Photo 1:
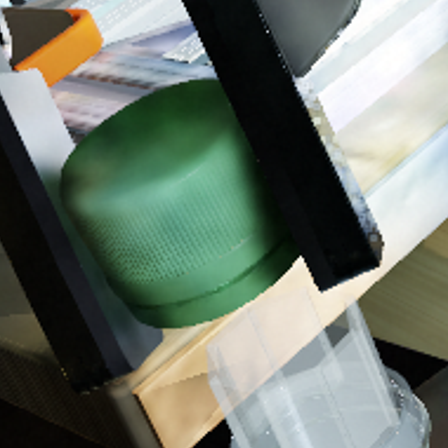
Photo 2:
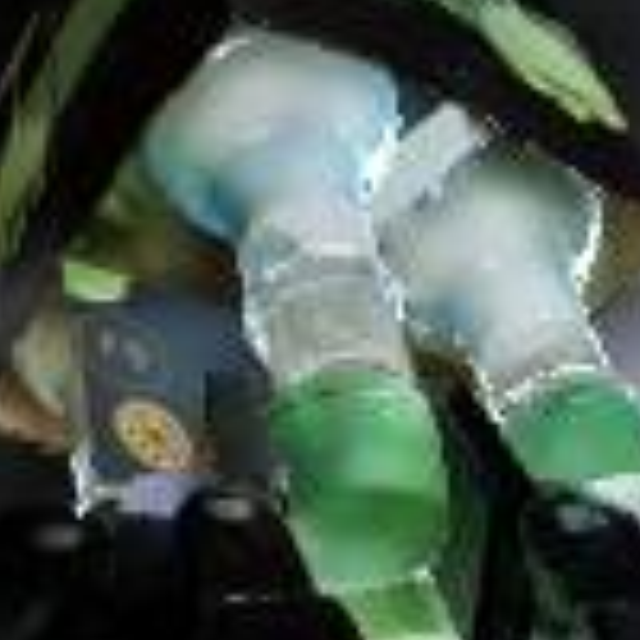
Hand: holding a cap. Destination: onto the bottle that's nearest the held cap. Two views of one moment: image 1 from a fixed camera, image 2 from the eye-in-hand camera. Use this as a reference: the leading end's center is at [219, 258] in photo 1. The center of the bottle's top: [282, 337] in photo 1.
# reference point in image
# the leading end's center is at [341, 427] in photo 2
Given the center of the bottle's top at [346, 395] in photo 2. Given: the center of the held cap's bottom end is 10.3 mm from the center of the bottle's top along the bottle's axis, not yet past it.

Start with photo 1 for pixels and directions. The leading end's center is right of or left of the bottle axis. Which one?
Left
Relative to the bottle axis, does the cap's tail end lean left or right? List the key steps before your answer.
Leading end at [219, 258]
10 mm back along its center line: [181, 195]
If it were straight, that would be at [189, 191]
The difference has a component of 8.5 px left
At about 8.51 px/mm, that's 8.5 / 8.51 = 1.0 mm
Its tail end leans asin(1.0 / 10) = 6° that way, so its leading end points right
Answer: Left
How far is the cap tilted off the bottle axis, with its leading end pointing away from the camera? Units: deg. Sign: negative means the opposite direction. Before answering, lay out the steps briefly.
If it were straight, the cap would be seen about 61° from end-on
It's seen about 60° from end-on
Its tail end leans 61 - 60 = 1° towards the camera, so its leading end points away from the camera
Answer: 1
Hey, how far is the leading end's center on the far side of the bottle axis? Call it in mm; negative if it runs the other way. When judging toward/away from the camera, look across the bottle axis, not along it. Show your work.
Photo 1: leading end at [219, 258], bottle at [282, 337]
Photo 2: leading end at [341, 427], bottle at [346, 395]
Let g be the gap along the axis, d the offset away from photo 1's camera, and s the offset to the right in photo 1
s ≈ -3.0 mm
In photo 1 it looks 11.8 mm out along the axis: 0.84 g + 0.53 d = 11.8
In photo 2 it looks 4.1 mm out along the axis: 0.78 g - 0.62 d + 0.11 s = 4.1
Solving: g = 10.3 mm, d = 5.9 mm
Answer: 5.9
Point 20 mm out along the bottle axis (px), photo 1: [222, 203]
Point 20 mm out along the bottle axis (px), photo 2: [378, 505]
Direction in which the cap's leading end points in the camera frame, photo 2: [0.00, -0.70, 0.72]
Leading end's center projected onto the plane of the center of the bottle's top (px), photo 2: [326, 373]
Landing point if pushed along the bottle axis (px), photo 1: [249, 325]
